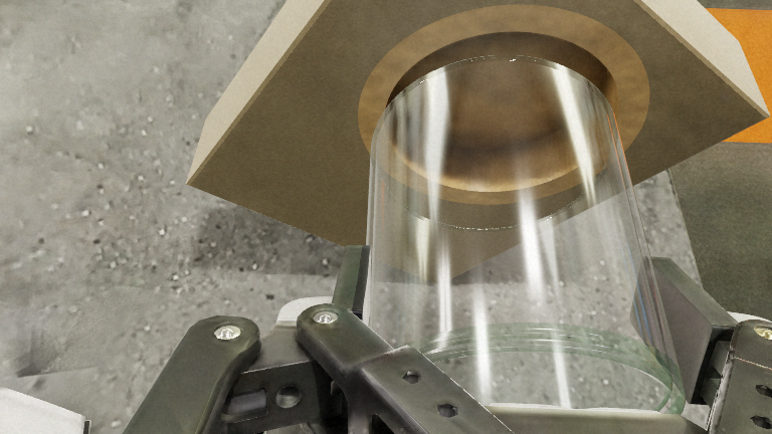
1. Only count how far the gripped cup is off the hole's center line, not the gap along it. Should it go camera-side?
No.

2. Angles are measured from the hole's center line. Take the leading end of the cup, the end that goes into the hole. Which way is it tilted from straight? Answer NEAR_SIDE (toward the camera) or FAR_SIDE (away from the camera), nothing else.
FAR_SIDE

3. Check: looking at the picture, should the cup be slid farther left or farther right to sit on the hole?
Farther right

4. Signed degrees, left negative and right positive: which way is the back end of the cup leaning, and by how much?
+2°
